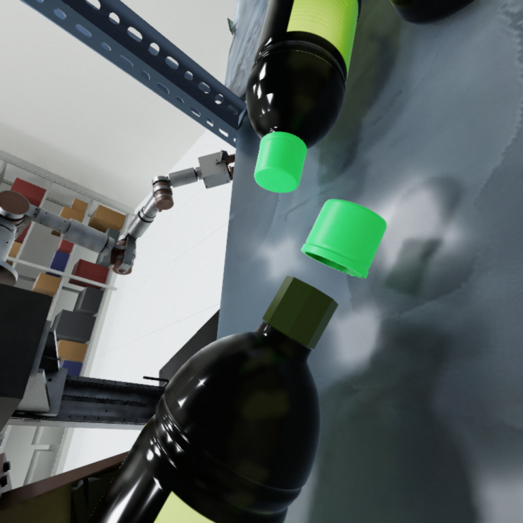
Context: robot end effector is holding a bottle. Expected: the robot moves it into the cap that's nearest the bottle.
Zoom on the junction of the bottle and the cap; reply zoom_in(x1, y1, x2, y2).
zoom_in(150, 150, 440, 440)
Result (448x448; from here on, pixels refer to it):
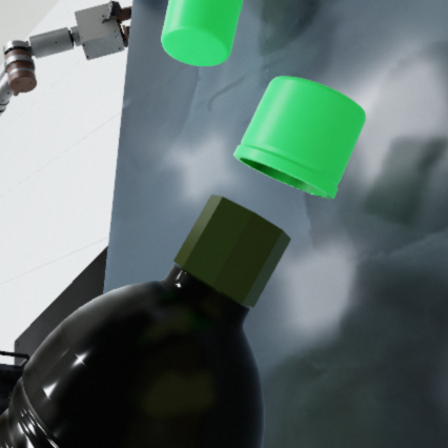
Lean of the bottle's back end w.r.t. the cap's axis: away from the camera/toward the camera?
Toward
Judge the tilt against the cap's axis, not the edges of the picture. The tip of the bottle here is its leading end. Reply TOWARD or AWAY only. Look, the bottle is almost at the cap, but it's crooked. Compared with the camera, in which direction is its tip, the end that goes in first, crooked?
AWAY
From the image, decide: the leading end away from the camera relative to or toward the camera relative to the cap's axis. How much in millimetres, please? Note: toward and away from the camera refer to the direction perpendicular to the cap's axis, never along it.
Can't tell exactly from this view: somewhere between 9.0 mm toward and 4.0 mm away. I'd look again from closer, or from another side.
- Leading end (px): (250, 216)
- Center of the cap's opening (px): (281, 177)
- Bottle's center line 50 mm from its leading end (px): (161, 378)
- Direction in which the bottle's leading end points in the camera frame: [0.50, -0.86, 0.11]
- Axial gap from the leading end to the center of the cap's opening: 13.7 mm
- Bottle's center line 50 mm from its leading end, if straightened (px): (175, 380)
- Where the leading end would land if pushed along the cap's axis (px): (271, 171)
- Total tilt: 7°
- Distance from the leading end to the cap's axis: 4.7 mm
